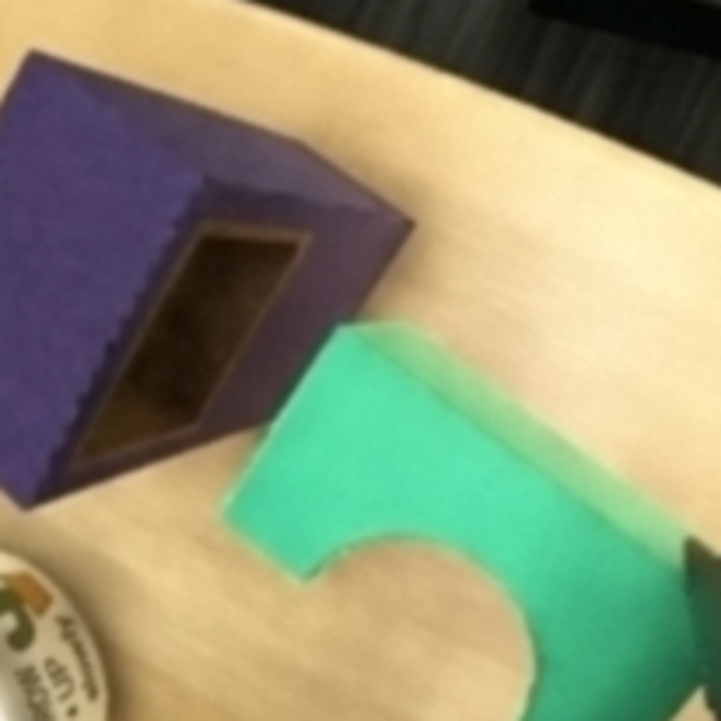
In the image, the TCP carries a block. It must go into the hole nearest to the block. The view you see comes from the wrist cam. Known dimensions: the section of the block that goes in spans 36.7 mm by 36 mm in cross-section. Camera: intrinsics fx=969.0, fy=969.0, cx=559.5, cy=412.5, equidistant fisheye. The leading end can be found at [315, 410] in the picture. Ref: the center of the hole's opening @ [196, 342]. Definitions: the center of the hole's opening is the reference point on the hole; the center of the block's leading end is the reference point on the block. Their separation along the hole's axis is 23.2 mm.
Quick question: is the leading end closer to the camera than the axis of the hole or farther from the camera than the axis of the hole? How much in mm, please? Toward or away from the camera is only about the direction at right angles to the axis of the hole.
3.3 mm farther
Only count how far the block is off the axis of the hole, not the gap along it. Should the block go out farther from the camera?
No
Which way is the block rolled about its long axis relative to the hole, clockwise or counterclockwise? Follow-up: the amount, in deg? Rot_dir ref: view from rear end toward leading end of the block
1.4 deg clockwise
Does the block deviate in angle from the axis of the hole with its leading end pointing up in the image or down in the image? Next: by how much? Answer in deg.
0.2 deg up
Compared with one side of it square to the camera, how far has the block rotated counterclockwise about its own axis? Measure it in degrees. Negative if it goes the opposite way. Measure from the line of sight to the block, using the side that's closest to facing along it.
17.1
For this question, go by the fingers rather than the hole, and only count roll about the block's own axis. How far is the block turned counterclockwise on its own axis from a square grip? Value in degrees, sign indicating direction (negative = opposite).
-1.1
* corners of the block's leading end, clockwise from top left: [339, 322], [403, 319], [298, 477], [216, 516]
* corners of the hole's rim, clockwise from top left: [201, 234], [303, 243], [194, 423], [77, 460]
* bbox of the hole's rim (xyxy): [77, 234, 303, 460]
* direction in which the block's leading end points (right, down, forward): [-0.81, -0.59, 0.02]
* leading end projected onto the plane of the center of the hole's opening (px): [213, 331]
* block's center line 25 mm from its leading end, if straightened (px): [434, 499]
